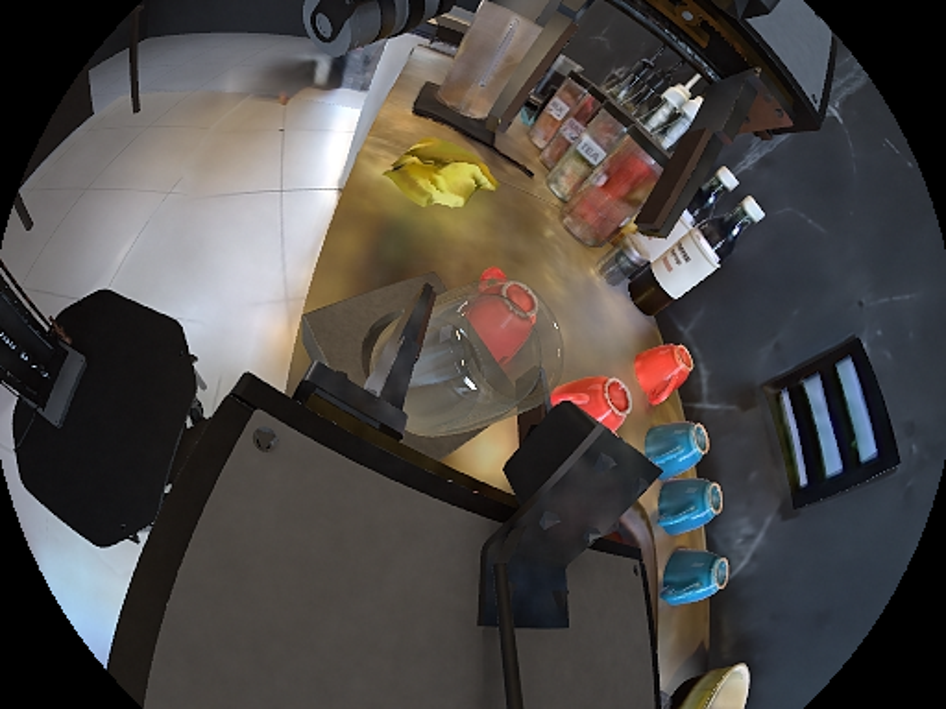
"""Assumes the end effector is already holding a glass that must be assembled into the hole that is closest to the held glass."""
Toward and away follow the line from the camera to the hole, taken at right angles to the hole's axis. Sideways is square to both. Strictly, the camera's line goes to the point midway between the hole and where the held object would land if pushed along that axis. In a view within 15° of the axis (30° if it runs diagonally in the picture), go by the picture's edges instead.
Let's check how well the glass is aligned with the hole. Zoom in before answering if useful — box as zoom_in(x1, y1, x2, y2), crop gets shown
zoom_in(270, 270, 600, 600)
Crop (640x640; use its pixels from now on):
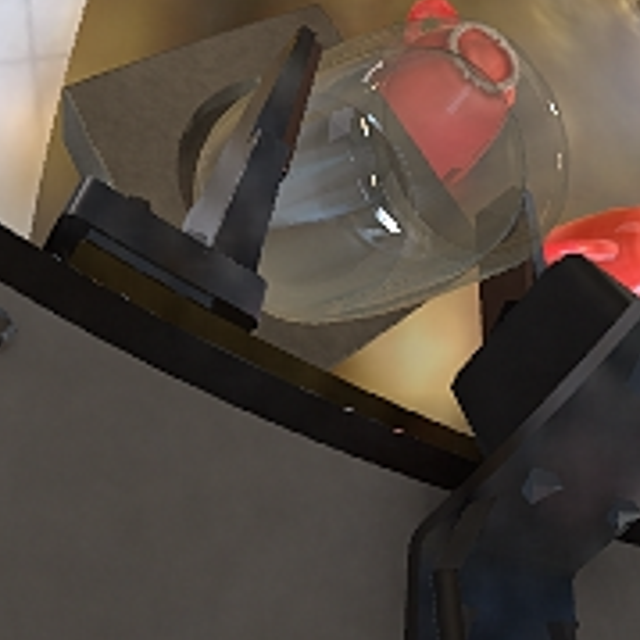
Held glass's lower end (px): [311, 200]
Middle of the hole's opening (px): [290, 173]
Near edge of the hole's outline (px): [224, 258]
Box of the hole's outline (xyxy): [176, 77, 393, 284]
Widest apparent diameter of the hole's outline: 228 px
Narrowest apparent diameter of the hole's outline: 194 px
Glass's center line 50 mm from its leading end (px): [401, 166]
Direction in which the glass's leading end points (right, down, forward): [-0.54, 0.21, 0.82]
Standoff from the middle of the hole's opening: 12.6 mm
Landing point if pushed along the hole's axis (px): [298, 215]

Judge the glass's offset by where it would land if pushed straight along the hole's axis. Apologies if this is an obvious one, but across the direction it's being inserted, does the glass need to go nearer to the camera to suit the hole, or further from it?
further

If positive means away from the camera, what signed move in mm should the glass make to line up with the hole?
+10.6 mm

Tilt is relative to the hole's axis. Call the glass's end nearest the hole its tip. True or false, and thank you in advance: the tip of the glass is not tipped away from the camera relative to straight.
False

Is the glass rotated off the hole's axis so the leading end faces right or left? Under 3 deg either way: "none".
Left

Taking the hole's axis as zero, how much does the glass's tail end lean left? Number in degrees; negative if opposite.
-13
